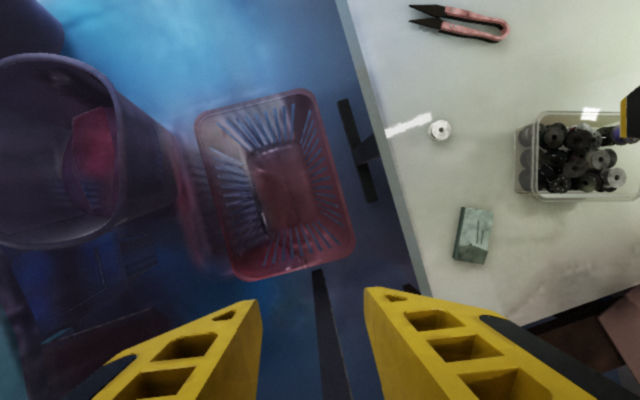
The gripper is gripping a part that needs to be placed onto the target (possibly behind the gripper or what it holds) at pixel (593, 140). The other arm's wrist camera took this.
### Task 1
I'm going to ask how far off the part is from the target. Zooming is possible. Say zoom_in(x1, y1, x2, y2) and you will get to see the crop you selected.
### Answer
zoom_in(530, 90, 640, 200)
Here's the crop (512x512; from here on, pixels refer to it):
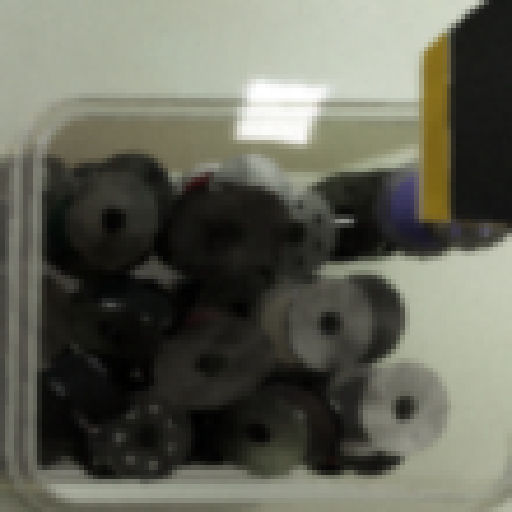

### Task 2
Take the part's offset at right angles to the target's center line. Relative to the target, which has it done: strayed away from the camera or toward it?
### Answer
toward

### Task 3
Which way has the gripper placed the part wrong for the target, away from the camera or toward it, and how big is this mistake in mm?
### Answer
Toward the camera, 5 mm.

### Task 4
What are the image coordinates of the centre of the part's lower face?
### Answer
(425, 208)

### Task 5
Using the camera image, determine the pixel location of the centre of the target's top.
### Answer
(295, 233)

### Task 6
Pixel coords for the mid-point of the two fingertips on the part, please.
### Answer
(430, 190)

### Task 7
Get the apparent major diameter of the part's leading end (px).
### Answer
103

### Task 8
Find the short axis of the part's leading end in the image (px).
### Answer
98

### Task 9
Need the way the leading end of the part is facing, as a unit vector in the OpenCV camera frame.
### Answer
[0.02, -0.03, 1.00]

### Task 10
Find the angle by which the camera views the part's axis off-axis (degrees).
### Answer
48

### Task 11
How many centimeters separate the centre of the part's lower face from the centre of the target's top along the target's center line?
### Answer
3.0 cm

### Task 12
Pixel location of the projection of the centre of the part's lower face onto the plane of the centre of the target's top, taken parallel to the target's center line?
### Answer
(274, 235)
